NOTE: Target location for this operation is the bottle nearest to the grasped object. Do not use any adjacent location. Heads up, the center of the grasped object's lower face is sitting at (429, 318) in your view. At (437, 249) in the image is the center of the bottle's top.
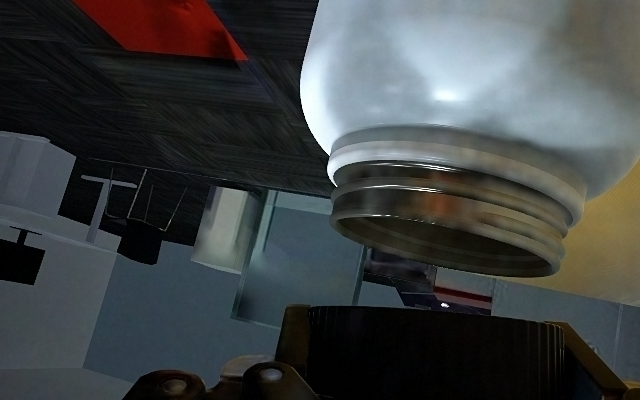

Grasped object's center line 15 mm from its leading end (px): (427, 374)
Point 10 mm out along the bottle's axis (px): (430, 288)
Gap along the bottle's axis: 16.4 mm
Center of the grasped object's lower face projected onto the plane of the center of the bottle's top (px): (441, 260)
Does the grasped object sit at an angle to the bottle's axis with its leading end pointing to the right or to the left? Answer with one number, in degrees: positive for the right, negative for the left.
-9
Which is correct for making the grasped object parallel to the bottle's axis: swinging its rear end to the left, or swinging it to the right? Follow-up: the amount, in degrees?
9° left
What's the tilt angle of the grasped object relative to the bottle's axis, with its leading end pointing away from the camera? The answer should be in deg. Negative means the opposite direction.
0
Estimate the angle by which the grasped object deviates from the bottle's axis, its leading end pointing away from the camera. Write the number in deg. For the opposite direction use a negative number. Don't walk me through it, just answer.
0
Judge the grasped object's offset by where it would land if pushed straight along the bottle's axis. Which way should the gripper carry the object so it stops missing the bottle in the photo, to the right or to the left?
It should carry it to the left.
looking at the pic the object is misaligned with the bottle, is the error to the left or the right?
to the right
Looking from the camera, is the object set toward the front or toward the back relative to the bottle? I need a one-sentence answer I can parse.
It is set toward the back.
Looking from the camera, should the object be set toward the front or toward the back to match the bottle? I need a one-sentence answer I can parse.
It should be set toward the front.
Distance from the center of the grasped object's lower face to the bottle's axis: 15.7 mm
